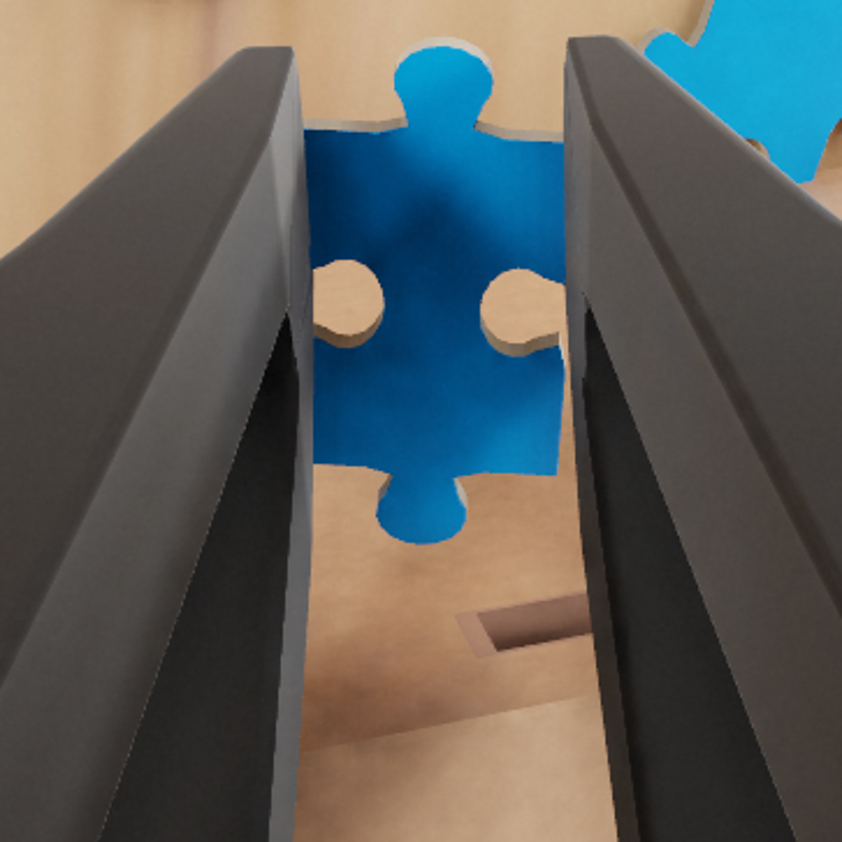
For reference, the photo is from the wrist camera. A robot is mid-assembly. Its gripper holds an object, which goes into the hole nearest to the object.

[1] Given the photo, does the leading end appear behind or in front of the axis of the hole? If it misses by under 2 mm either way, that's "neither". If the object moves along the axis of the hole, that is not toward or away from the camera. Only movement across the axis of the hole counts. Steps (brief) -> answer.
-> Leading end at (420, 536), hole at (626, 605)
Gap along the axis ≈ 4.9 mm
Pushed straight in, it lands at (421, 608)
Its miss has a component of 4.4 px toward the viewer
Scale that way ≈ 9.64 px/mm
Offset = 4.4 / 9.64 = 0.5 mm
Answer: neither
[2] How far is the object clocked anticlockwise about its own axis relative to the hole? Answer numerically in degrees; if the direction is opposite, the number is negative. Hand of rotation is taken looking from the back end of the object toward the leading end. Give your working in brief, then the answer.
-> Across its leading end, its midline runs from (377, 534) to (463, 538)
Matched to the hole, that would run from (378, 541) to (461, 531)
So it's rolled about 18° clockwise
Answer: -18
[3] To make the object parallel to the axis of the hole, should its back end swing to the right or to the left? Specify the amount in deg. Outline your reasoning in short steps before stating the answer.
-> Leading end at (420, 536)
30 mm back along its center line: (445, 41)
If it were straight, that would be at (412, 40)
The difference has a component of 33.3 px to the right
At about 19.26 px/mm, that's 33.3 / 19.26 = 1.7 mm
Its back end leans asin(1.7 / 30) = 3° that way, so its leading end points to the left
Answer: 3° left
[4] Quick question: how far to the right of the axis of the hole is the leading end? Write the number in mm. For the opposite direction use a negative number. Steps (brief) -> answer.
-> Leading end at (420, 536), hole at (626, 605)
Gap along the axis ≈ 4.9 mm
Pushed straight in, it lands at (421, 608)
Its miss has a component of 205.1 px to the left
Scale that way ≈ 16.99 px/mm
Offset = 205.1 / 16.99 = 12.1 mm
Answer: -12.1
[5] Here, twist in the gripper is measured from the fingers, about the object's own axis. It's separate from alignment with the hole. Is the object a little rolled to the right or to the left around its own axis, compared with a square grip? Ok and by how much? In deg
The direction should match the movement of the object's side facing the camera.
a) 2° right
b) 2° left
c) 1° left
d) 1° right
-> b
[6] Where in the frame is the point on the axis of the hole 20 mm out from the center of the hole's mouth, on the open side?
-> (636, 298)
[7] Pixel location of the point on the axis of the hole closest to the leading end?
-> (628, 534)
